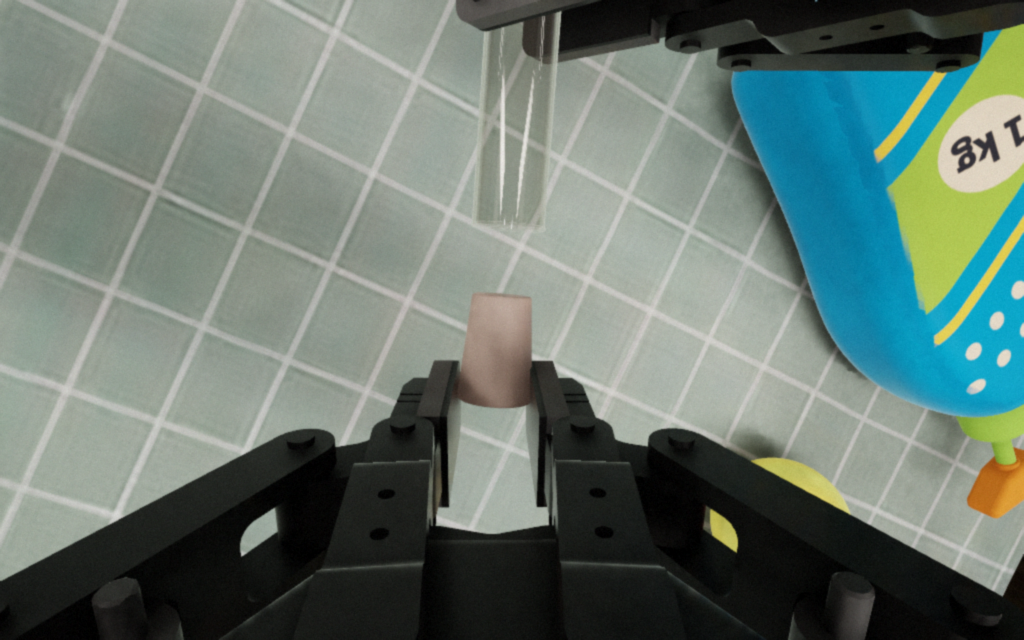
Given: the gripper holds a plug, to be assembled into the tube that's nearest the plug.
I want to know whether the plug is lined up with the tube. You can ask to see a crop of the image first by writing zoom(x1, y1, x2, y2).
zoom(370, 170, 640, 440)
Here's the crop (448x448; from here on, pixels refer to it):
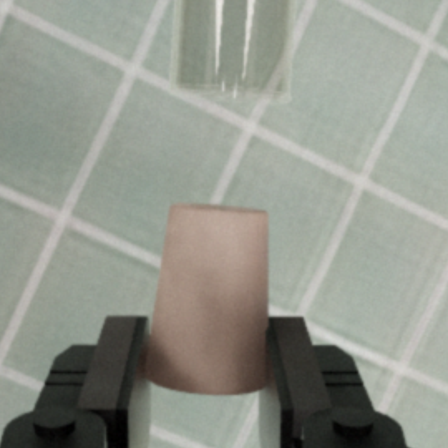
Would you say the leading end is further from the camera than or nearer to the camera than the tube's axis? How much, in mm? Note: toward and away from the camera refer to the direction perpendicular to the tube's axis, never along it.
Unclear from this view: probably between 10 mm nearer and 11 mm further. A closer look or another angle would help.
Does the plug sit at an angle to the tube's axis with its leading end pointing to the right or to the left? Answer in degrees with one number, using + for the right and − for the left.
0
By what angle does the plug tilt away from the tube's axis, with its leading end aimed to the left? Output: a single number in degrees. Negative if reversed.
0
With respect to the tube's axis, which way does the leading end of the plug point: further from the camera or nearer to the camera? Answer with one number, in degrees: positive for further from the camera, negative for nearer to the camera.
1
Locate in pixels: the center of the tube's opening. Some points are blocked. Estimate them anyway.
[229, 98]
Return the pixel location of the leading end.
[219, 207]
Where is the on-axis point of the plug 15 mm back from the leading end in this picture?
[212, 302]
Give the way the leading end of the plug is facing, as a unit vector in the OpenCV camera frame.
[0.08, -0.99, -0.09]
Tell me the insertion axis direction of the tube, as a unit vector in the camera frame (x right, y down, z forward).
[0.07, -0.99, -0.10]
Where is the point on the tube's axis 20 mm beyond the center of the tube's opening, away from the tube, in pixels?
[220, 224]
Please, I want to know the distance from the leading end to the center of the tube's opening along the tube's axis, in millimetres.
17 mm
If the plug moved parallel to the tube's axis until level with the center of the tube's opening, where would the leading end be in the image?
[227, 96]
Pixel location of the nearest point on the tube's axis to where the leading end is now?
[221, 205]
